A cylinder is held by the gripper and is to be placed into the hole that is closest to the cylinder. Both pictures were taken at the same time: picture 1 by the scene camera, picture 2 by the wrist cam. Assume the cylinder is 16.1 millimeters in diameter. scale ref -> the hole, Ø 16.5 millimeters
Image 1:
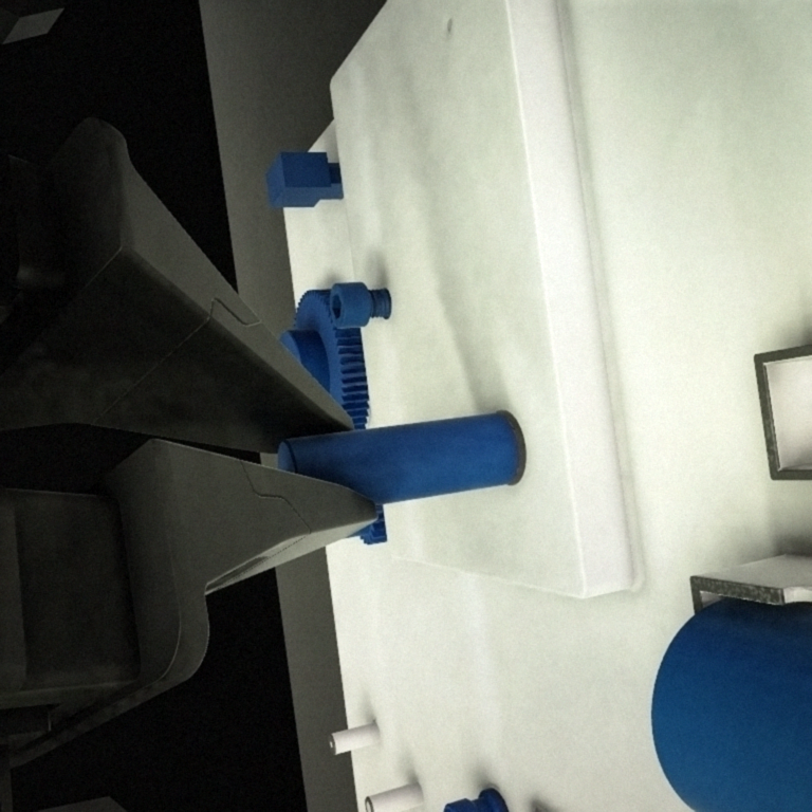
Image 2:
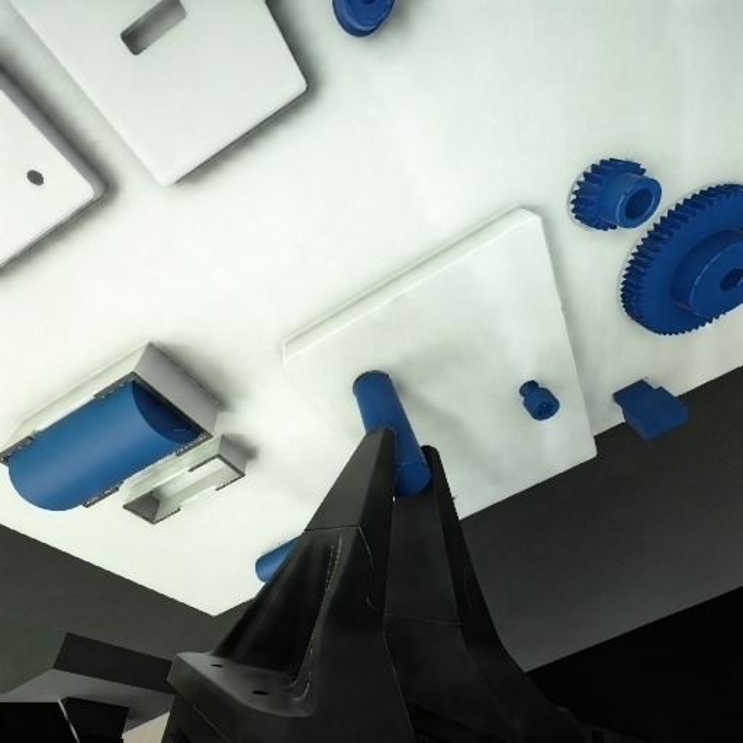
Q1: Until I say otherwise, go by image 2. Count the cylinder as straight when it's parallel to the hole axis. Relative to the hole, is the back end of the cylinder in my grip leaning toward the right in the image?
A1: Yes
